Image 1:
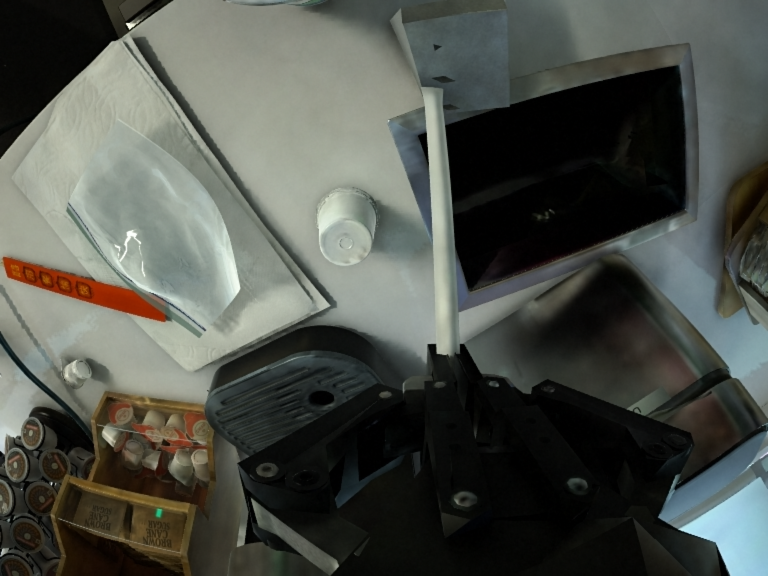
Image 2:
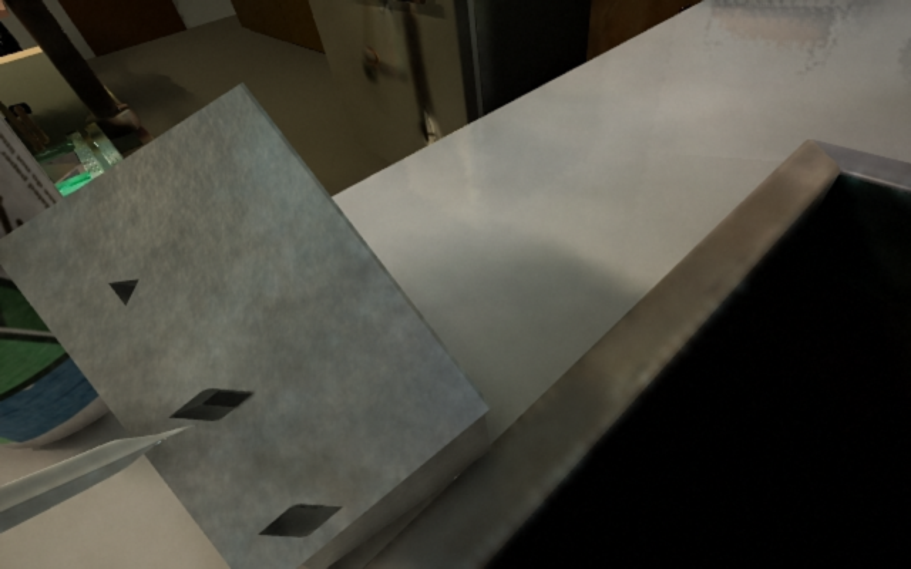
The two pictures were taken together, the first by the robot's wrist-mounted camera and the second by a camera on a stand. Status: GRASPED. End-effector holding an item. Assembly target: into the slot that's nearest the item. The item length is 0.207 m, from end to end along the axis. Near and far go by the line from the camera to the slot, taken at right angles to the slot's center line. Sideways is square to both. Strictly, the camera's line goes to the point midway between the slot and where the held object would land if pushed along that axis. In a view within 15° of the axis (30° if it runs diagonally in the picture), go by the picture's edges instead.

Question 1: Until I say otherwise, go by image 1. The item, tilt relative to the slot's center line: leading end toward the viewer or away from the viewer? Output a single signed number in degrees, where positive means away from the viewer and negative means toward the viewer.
+0.4
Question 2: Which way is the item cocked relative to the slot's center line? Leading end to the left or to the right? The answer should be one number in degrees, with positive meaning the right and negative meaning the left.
+0.6
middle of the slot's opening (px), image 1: (443, 79)
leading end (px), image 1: (432, 87)
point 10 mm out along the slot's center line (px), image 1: (445, 91)
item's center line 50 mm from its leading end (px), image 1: (438, 157)
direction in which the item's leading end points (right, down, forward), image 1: [0.00, -0.96, 0.27]
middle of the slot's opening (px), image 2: (212, 404)
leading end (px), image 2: (153, 438)
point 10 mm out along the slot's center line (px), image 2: (179, 418)
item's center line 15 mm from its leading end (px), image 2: (75, 472)
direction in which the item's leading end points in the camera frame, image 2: [-0.07, 0.08, 0.99]
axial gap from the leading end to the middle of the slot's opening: 0.58 cm
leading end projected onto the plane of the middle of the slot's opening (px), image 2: (174, 428)
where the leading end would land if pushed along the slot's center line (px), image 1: (431, 80)
